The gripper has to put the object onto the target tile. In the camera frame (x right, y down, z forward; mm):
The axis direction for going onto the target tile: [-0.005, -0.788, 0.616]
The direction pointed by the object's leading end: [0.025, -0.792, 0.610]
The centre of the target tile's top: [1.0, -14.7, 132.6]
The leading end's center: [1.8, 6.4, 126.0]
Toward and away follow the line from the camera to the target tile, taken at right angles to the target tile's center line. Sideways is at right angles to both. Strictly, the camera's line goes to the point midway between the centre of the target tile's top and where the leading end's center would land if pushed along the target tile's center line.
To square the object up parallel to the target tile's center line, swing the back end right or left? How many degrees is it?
Right, 2°

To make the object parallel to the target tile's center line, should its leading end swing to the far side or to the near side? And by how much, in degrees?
0°

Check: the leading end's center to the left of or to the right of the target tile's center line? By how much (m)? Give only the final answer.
Right, 0.0006 m

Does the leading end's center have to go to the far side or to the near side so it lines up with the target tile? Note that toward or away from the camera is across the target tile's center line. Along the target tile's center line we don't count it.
Near side
